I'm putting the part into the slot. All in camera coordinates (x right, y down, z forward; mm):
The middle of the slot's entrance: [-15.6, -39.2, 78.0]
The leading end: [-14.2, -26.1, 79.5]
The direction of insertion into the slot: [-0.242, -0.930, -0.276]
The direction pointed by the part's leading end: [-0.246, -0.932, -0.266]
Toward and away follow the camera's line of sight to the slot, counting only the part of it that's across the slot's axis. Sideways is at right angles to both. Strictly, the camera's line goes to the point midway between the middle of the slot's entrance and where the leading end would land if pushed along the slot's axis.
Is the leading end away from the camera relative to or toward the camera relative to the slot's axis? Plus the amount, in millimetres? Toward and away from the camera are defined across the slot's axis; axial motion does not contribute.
Toward, 2.0 mm
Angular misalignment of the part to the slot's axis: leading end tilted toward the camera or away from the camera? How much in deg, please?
Away, 1°
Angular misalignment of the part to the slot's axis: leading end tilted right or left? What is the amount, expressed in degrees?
0°
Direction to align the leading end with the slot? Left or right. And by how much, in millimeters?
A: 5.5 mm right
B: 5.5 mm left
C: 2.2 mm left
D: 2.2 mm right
D
